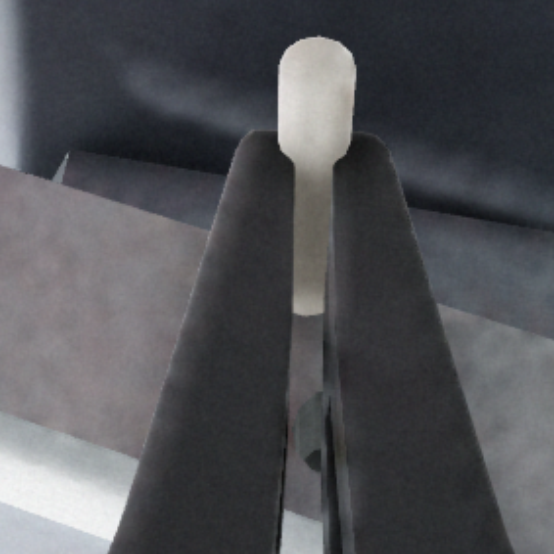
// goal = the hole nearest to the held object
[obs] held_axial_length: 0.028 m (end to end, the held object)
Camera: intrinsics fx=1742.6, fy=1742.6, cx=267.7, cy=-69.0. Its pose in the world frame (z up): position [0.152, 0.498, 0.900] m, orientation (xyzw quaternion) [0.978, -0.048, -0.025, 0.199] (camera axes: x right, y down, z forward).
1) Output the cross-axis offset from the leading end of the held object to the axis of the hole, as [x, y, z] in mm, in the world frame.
[2.3, -2.3, 3.0]
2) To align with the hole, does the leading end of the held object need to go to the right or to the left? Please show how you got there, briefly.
Leading end at (306, 290), hole at (336, 432)
Gap along the axis ≈ 22.5 mm
Pushed straight in, it lands at (305, 388)
Its miss has a component of 32.4 px to the left
Scale that way ≈ 12.16 px/mm
Offset = 32.4 / 12.16 = 2.7 mm
So: Right
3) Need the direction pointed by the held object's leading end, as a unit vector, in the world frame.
[-0.11, -0.88, -0.45]
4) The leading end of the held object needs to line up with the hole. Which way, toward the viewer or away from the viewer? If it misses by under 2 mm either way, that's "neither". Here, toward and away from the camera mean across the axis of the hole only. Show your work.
Leading end at (306, 290), hole at (336, 432)
Gap along the axis ≈ 22.5 mm
Pushed straight in, it lands at (305, 388)
Its miss has a component of 42.6 px away from the viewer
Scale that way ≈ 12.05 px/mm
Offset = 42.6 / 12.05 = 3.5 mm
So: Toward
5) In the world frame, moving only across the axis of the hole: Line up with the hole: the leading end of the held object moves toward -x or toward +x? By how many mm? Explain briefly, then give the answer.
Move to the right ≈ 2.7 mm, along [0.99, -0.12, 0.02]
Move away from the viewer ≈ -3.5 mm, along [0.09, 0.56, -0.82]
x: 2.7 × 0.99 + -3.5 × 0.09 = 2.4 mm
So: +x, 2.4 mm
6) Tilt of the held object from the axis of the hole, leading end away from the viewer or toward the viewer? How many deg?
Toward, 8 degrees
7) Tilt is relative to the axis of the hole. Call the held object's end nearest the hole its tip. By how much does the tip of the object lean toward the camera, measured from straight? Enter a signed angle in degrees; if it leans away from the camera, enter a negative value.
8°
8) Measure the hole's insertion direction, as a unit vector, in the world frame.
[-0.09, -0.82, -0.57]
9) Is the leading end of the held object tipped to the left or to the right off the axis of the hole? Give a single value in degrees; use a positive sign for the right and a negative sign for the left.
-1
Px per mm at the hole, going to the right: 12.2
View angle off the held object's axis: 28 degrees
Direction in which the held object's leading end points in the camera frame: [-0.01, 0.64, 0.77]
